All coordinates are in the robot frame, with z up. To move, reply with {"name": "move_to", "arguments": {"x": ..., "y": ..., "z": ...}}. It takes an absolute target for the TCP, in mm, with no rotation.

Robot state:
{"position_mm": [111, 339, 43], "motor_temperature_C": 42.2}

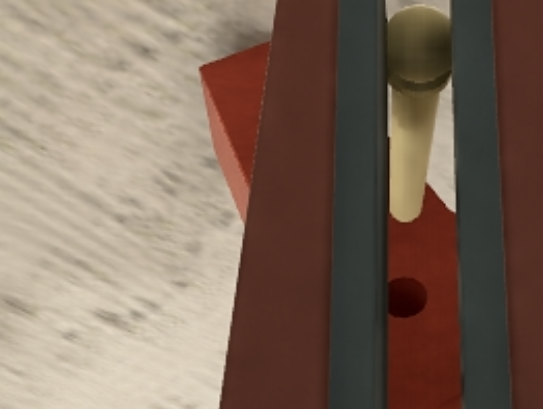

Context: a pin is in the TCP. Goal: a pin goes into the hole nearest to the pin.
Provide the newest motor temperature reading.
42.2 C

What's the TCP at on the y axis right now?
339

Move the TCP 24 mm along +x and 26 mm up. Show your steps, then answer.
Now at [111, 339, 43]
Move by [24, 0, 26]
x: 111 + 24 = 135
y: 339 + 0 = 339
z: 43 + 26 = 69
Answer: {"name": "move_to", "arguments": {"x": 135, "y": 339, "z": 69}}
